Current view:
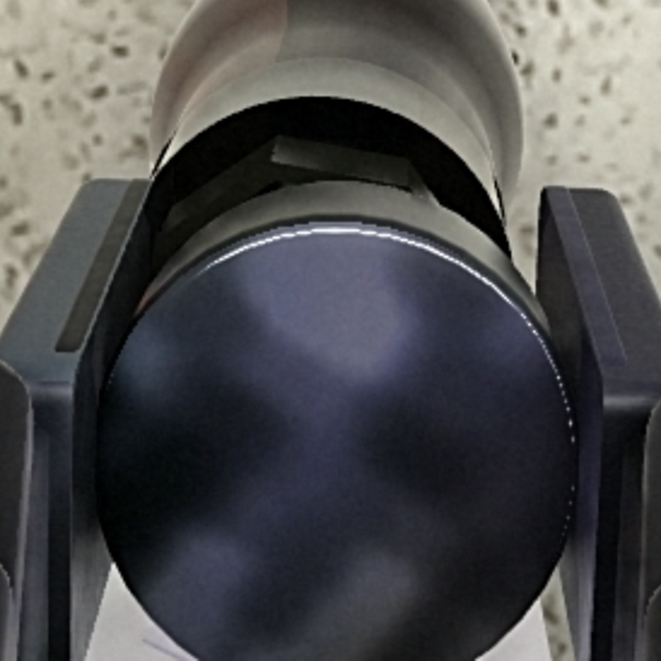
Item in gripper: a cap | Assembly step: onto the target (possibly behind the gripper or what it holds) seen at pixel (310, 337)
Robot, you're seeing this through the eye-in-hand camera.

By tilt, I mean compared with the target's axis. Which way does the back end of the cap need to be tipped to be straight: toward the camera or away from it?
The back end needs to be tipped away from the camera.
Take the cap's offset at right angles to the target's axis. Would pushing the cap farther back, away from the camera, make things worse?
Yes
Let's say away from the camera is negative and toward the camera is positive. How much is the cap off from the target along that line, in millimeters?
-3 mm
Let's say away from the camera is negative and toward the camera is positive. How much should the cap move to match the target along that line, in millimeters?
+3 mm
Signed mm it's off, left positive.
-3 mm
